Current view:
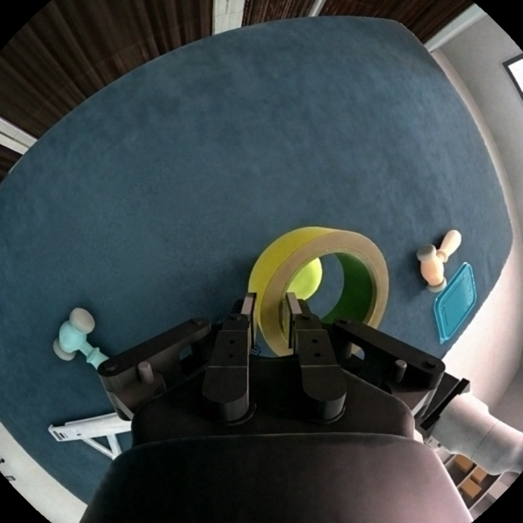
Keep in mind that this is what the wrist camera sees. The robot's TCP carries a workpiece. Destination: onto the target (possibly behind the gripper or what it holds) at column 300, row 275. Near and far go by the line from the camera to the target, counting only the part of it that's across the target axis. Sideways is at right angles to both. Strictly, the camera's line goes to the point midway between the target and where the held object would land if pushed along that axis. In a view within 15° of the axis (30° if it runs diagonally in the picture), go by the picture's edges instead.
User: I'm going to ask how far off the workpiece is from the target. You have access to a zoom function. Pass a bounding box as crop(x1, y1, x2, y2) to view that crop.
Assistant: crop(190, 190, 380, 380)
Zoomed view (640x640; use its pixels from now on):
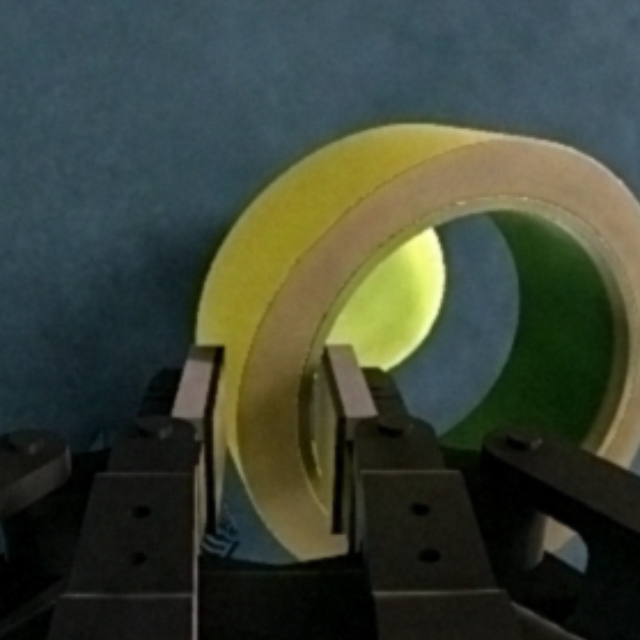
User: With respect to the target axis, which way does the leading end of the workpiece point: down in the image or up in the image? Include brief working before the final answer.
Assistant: Leading end at (395, 322)
30 mm back along its center line: (445, 360)
If it were straight, that would be at (443, 343)
The difference has a component of 14.9 px down in the image
At about 4.45 px/mm, that's 14.9 / 4.45 = 3.3 mm
Its tail end leans asin(3.3 / 30) = 6° that way, so its leading end points up in the image
Answer: up
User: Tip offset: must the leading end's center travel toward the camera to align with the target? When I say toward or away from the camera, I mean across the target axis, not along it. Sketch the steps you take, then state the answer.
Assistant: Leading end at (395, 322), target at (373, 288)
Gap along the axis ≈ 11.2 mm
Pushed straight on, it lands at (380, 315)
Its miss has a component of 16.6 px away from the camera
Scale that way ≈ 3.39 px/mm
Offset = 16.6 / 3.39 = 4.9 mm
Answer: yes
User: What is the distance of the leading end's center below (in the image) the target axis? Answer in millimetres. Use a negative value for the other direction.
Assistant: 6.1
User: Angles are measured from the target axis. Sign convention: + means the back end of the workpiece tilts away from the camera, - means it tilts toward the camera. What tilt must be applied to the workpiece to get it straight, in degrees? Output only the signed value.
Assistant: -5
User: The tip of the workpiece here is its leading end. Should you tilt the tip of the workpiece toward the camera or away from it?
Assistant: away
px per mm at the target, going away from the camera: 3.4
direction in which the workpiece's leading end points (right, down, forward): [-0.20, -0.19, 0.96]
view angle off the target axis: 21°
